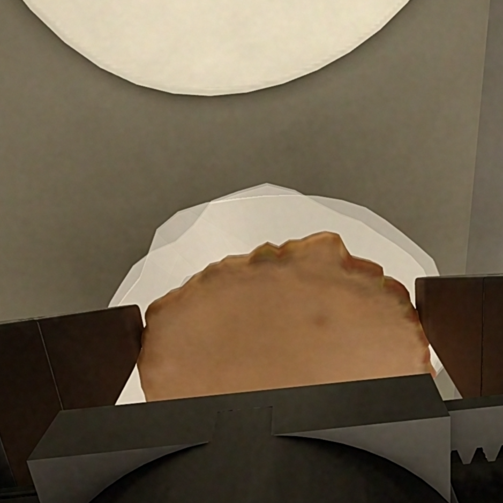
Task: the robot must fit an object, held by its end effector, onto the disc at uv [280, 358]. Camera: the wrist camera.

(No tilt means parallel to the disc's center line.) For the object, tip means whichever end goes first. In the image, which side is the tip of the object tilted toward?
Right
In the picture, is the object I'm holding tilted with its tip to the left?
No
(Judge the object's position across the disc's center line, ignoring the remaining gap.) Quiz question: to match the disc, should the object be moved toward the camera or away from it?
Away from it
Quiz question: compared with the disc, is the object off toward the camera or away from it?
Toward it
